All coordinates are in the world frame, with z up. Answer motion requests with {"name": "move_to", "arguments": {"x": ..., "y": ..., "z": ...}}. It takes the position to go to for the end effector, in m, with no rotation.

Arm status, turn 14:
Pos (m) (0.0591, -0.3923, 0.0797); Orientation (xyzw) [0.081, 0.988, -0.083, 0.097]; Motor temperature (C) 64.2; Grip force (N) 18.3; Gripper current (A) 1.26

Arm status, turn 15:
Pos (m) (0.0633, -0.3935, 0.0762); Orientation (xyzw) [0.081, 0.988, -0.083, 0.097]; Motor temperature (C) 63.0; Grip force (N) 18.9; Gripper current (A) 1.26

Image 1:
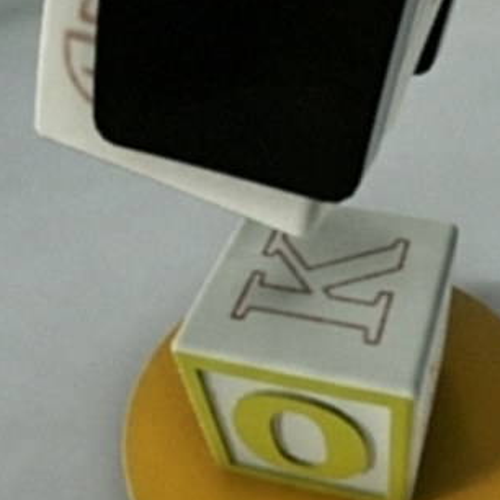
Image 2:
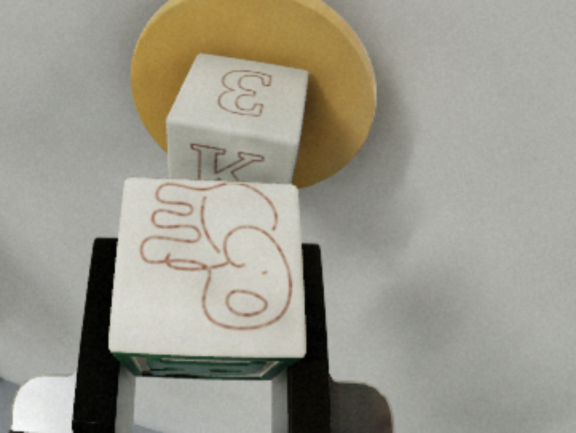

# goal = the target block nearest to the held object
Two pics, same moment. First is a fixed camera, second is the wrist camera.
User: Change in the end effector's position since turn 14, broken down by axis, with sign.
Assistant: (0.0042, -0.0012, -0.0035)

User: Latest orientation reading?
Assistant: [0.081, 0.988, -0.083, 0.097]

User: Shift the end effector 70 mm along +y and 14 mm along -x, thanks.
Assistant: {"name": "move_to", "arguments": {"x": 0.0493, "y": -0.3235, "z": 0.0762}}

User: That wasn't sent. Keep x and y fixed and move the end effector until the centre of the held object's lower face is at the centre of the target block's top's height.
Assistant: {"name": "move_to", "arguments": {"x": 0.0633, "y": -0.3935, "z": 0.0557}}
